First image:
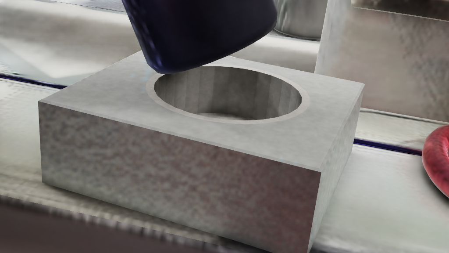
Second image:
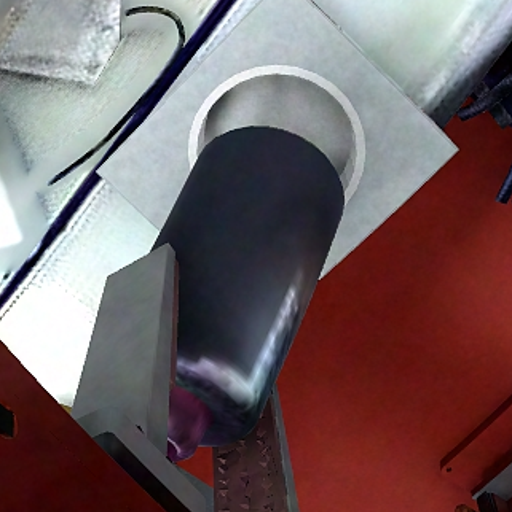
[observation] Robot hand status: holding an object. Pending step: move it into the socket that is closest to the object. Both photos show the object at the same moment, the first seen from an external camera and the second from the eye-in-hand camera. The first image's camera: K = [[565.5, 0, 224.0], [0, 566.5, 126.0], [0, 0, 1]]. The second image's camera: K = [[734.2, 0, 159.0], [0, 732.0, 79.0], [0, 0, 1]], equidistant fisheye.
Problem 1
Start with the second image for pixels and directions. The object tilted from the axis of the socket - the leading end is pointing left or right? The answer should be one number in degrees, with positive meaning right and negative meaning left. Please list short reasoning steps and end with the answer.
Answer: Leading end at (270, 184)
50 mm back along its center line: (226, 287)
If it were straight, that would be at (265, 235)
The difference has a component of 33.6 px left
At about 3.43 px/mm, that's 33.6 / 3.43 = 9.8 mm
Its rear end leans asin(9.8 / 50) = 11° that way, so its leading end points right
=> 11
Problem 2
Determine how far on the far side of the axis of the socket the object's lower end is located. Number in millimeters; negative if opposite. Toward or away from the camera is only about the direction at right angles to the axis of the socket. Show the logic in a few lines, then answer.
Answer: The second image: leading end at (270, 184), socket at (276, 153)
The first image: leading end at (215, 45), socket at (228, 90)
Let g be the gap along the axis, d the offset away from the second image's camera, and s the offset to the right in the second image
s ≈ -0.9 mm
In the second image it looks 11.0 mm out along the axis: 0.25 g + 0.97 d + 0.01 s = 11.0
In the first image it looks 16.6 mm out along the axis: 0.94 g - 0.12 d - 0.33 s = 16.6
Solving: g = 18.2 mm, d = 6.7 mm
=> 6.7
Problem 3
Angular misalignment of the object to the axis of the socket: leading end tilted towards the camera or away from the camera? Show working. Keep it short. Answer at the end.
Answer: Leading end at (270, 184)
50 mm back along its center line: (226, 287)
If it were straight, that would be at (265, 235)
The difference has a component of 63.1 px away from the camera
At about 3.12 px/mm, that's 63.1 / 3.12 = 20.2 mm
Its rear end leans asin(20.2 / 50) = 24° that way, so its leading end points towards the camera
=> Towards
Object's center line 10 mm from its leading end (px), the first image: (205, 21)
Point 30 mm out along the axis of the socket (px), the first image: (235, 16)
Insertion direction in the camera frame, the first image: [-0.09, 0.91, 0.41]
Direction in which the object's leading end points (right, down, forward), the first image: [0.37, 0.87, 0.33]
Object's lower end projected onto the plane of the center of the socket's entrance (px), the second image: (272, 170)
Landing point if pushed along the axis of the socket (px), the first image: (211, 89)
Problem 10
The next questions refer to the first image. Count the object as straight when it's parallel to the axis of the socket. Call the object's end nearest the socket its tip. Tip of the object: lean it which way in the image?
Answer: Left
